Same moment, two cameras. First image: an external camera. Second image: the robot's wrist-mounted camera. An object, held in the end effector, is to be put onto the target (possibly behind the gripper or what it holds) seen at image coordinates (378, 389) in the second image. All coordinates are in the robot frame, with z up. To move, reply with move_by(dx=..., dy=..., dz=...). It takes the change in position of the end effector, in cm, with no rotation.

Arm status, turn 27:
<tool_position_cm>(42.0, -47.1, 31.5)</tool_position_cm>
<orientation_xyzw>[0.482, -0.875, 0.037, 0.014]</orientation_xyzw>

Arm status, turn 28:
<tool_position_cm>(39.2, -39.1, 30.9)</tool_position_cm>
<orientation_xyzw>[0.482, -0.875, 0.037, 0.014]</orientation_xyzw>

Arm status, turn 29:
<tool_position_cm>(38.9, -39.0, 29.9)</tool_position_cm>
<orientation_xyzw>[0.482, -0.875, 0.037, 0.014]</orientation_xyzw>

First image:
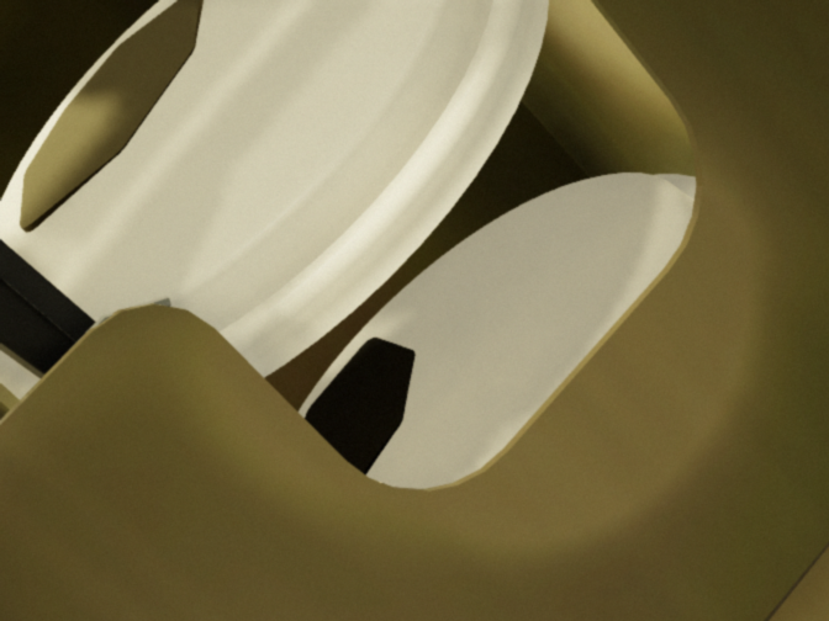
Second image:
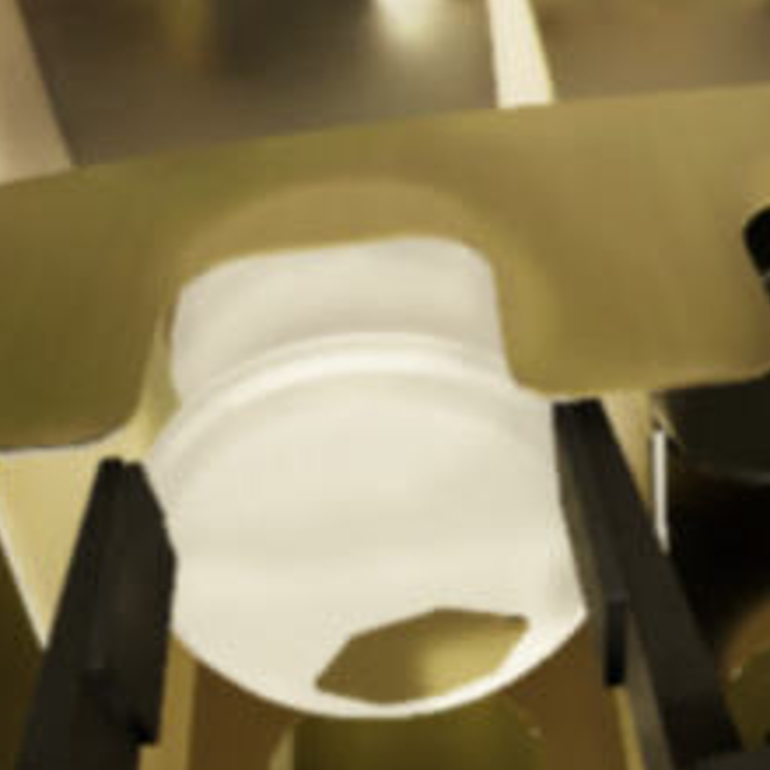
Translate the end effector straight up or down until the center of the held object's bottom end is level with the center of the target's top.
move_by(dx=0.0, dy=0.0, dz=-4.2)
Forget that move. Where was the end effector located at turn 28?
(39.2, -39.1, 30.9)
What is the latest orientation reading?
[0.482, -0.875, 0.037, 0.014]
